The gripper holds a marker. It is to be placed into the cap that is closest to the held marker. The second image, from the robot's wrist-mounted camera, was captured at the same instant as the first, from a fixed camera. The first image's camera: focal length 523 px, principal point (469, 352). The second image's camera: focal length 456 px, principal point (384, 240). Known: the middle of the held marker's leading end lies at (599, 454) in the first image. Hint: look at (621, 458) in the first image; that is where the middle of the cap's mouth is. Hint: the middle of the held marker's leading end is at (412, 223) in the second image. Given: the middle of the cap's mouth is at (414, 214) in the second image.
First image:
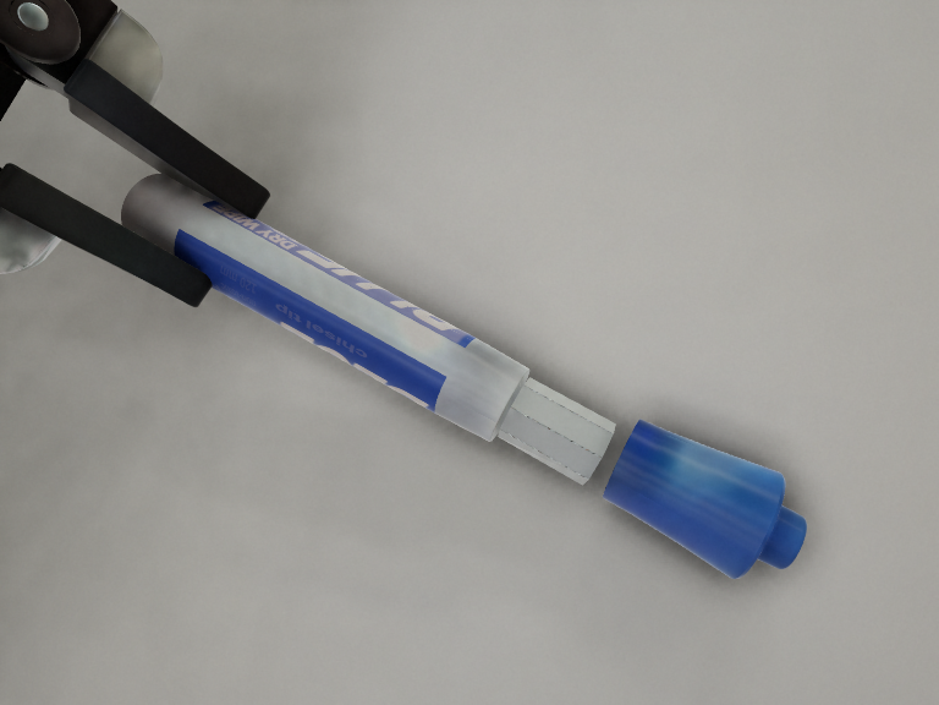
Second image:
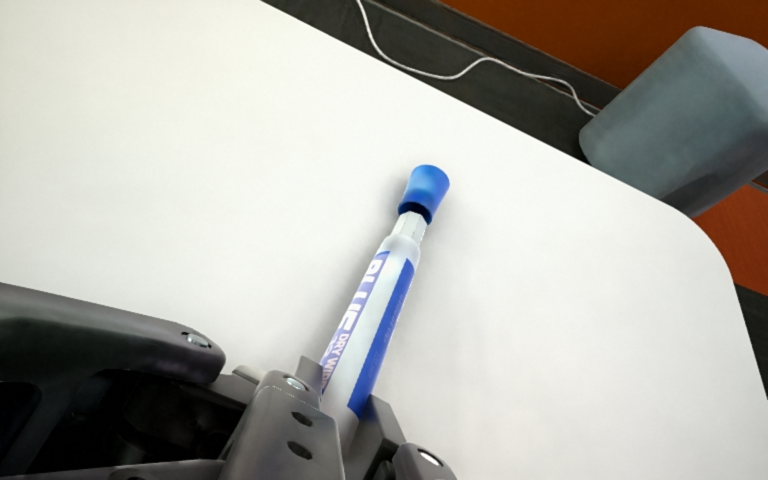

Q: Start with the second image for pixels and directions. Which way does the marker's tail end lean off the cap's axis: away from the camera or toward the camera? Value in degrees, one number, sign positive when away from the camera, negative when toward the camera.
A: -11

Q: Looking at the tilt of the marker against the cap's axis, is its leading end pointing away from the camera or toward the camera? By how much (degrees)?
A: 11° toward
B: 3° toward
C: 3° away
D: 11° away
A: D
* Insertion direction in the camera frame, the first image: [0.84, 0.40, -0.37]
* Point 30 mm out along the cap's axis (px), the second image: (391, 265)

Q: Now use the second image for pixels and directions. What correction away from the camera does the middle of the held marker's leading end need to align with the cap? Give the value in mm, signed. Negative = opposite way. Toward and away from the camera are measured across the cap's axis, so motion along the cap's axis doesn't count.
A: -2.0

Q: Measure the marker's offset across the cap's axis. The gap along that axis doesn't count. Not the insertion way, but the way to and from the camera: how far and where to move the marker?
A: 2.0 mm closer to the camera
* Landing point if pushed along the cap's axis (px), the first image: (619, 464)
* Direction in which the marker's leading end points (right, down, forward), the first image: [0.86, 0.47, -0.20]
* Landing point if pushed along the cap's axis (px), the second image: (415, 217)

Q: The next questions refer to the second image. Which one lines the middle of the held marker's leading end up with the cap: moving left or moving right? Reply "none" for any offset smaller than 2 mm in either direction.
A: none

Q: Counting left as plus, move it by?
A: 0.8 mm
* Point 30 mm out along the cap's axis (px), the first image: (480, 387)
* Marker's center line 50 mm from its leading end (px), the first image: (376, 331)
